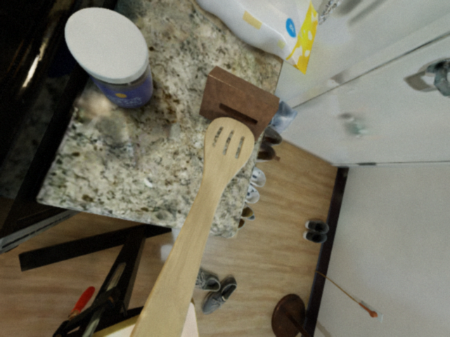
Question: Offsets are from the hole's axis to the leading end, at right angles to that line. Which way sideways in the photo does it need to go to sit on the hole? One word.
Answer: left
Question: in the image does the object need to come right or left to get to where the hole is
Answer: left
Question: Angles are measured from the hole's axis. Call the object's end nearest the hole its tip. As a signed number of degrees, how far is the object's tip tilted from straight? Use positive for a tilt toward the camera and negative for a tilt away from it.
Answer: -4°
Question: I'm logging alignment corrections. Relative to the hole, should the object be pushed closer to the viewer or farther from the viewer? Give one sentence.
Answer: It should be pushed closer to the viewer.
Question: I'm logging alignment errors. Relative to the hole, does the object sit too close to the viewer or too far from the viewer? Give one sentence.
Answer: It sits too far from the viewer.
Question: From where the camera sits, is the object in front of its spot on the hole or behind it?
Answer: behind
